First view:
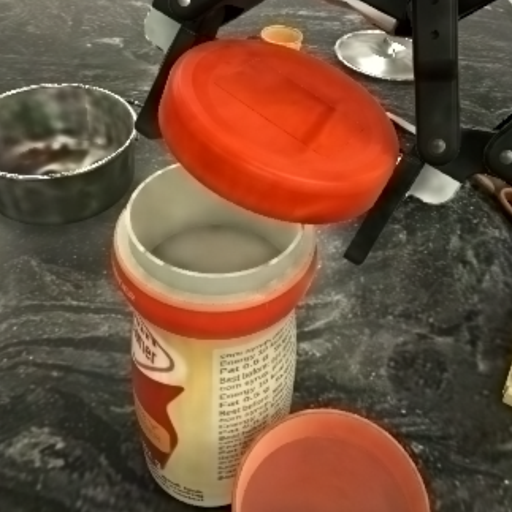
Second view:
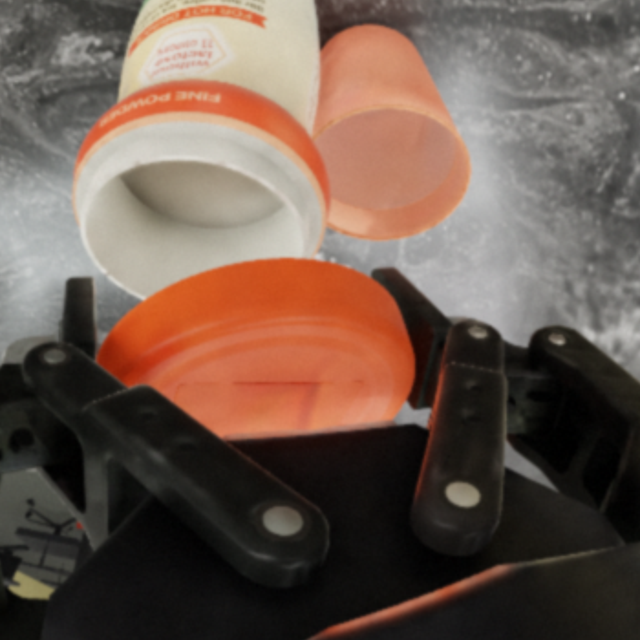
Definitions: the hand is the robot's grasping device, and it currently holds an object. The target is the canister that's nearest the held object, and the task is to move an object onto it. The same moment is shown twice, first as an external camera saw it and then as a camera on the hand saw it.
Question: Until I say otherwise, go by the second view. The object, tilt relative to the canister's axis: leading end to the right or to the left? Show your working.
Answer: Leading end at (251, 369)
10 mm back along its center line: (258, 404)
If it were straight, that would be at (247, 406)
The difference has a component of 10.7 px to the right
At about 4.37 px/mm, that's 10.7 / 4.37 = 2.4 mm
Its back end leans asin(2.4 / 10) = 14° that way, so its leading end points to the left
Final answer: left

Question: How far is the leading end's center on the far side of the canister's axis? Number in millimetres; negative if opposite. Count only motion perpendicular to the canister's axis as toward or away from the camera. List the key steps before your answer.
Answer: The second view: leading end at (251, 369), canister at (192, 245)
The first view: leading end at (276, 138), canister at (217, 210)
Let g be the gap along the axis, d the offset away from the second view's camera, and s the offset to the right in the second view
s ≈ 19.7 mm
In the second view it looks 26.1 mm out along the axis: 0.75 g + 0.66 d - 0.05 s = 26.1
In the first view it looks 23.0 mm out along the axis: 0.75 g - 0.58 d - 0.33 s = 23.0
Solving: g = 37.8 mm, d = -1.9 mm
Final answer: -1.9

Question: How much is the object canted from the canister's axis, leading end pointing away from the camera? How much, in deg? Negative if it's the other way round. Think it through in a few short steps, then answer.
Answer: Leading end at (251, 369)
10 mm back along its center line: (258, 404)
If it were straight, that would be at (247, 406)
The difference has a component of 1.8 px nearer to the camera
At about 2.11 px/mm, that's 1.8 / 2.11 = 0.9 mm
Its back end leans asin(0.9 / 10) = 5° that way, so its leading end points further from the camera
Final answer: 5
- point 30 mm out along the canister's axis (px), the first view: (218, 142)
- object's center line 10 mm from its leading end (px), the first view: (287, 113)
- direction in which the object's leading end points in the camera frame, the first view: [-0.34, 0.71, 0.62]
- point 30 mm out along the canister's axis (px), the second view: (174, 334)
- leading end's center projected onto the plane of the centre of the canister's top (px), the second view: (263, 250)
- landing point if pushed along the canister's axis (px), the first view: (268, 226)
